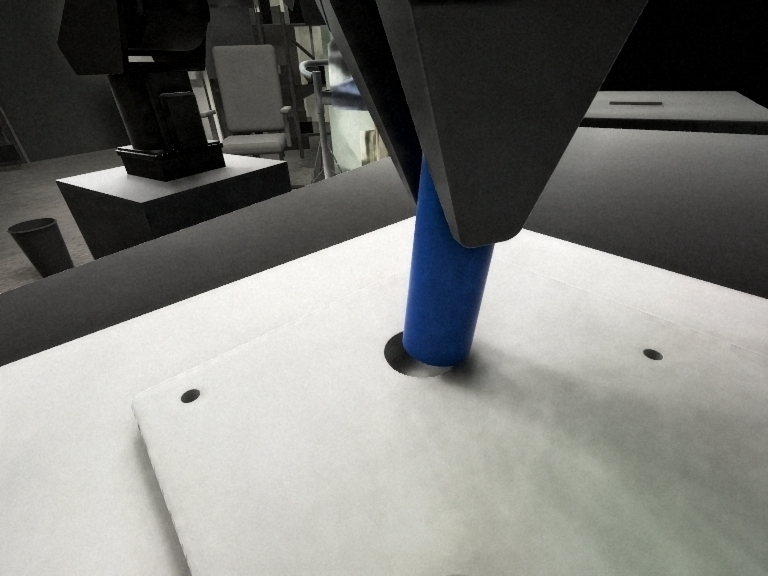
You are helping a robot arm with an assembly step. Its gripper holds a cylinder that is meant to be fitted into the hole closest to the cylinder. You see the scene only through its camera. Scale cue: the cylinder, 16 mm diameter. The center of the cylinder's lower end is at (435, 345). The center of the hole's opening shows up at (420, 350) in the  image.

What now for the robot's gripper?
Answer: Swing the cylinder's back end 5 degrees left, pivoting on its bottom. Move the cylinder 3.6 mm left and 1.1 mm towards the camera. Then slide it straight in.
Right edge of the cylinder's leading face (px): (469, 349)
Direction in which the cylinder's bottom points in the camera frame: [-0.06, 0.86, 0.50]
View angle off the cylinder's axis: 52 degrees
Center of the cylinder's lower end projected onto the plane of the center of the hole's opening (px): (435, 348)
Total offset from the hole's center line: 3.7 mm
